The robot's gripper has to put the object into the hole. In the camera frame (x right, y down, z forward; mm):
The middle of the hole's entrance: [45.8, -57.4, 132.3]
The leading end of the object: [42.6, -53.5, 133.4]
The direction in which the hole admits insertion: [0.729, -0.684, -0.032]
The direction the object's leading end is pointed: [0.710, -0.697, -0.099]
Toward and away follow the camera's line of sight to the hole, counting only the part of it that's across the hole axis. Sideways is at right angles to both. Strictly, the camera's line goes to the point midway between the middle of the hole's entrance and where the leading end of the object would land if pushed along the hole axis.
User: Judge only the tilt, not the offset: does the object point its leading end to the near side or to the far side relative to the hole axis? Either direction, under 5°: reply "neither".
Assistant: neither
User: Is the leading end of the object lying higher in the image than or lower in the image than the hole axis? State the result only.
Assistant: Lower
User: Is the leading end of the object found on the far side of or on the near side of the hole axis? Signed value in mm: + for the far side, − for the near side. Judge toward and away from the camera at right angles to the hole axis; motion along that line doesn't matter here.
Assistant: 0.9
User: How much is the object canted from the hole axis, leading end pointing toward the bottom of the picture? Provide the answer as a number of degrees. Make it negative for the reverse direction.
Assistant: -2
